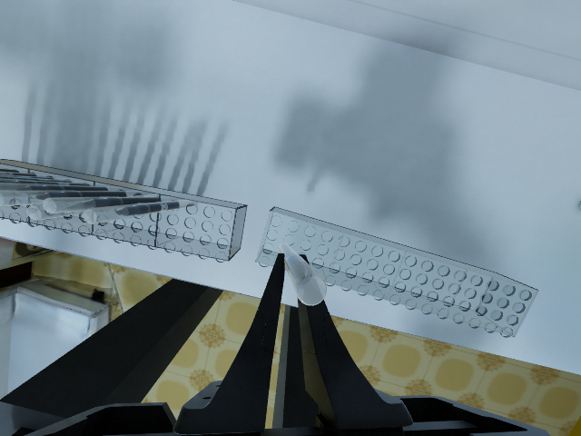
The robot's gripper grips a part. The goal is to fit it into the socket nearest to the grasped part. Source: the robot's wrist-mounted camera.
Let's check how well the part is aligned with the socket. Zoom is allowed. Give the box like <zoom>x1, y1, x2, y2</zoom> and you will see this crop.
<zoom>230, 190, 330, 290</zoom>
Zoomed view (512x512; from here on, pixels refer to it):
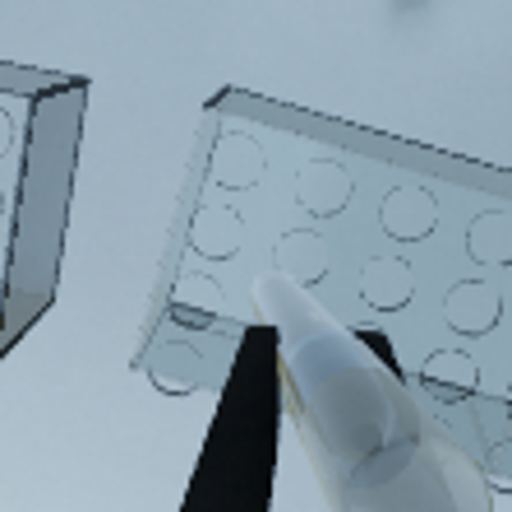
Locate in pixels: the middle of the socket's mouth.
[301, 258]
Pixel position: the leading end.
[274, 294]
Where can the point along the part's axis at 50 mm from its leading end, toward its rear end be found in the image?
[298, 330]
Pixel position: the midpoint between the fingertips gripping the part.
[302, 339]
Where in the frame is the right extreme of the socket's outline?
[329, 258]
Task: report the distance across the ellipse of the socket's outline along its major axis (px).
55 px
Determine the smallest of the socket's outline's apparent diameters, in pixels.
54 px
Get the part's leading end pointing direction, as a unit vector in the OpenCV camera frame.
[-0.10, 0.05, 0.99]
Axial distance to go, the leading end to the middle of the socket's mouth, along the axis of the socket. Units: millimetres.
Can't tell exactly from nearly end-on: roughly 7 to 29 mm. A side view would help.
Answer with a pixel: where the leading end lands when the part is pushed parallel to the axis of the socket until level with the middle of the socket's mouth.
[281, 268]
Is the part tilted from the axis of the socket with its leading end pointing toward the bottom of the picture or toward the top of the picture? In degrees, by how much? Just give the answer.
down, 10°
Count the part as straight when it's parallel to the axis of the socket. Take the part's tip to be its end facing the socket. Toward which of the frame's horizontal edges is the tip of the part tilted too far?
Toward the bottom edge
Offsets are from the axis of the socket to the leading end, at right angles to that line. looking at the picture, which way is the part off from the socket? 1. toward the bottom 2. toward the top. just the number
1
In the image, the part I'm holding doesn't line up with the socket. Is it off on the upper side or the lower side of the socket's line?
lower
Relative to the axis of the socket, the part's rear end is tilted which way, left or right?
right
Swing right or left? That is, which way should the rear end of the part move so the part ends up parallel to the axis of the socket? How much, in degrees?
left, 8°
